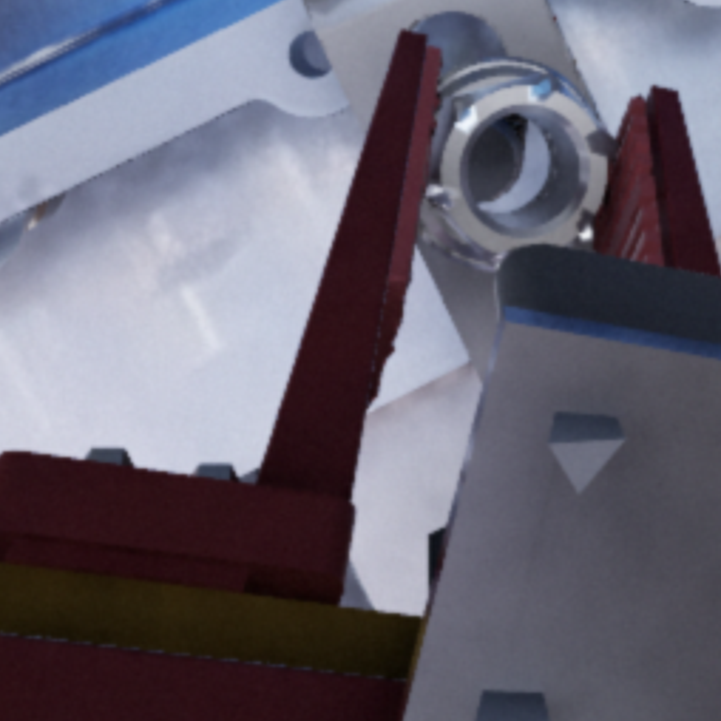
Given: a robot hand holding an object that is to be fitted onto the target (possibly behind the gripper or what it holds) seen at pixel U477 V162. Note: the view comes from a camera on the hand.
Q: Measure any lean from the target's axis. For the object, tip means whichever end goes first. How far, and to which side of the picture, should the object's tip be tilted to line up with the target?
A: 10° to the right
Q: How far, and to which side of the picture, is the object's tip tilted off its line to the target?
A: 10° to the left
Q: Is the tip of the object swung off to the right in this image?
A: No.
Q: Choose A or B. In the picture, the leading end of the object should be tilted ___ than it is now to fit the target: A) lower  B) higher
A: B
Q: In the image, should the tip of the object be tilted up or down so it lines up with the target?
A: up
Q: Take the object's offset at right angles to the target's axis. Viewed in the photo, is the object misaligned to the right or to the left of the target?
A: Right
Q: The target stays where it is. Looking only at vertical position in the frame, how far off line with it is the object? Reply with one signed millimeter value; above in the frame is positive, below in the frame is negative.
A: +2.2 mm
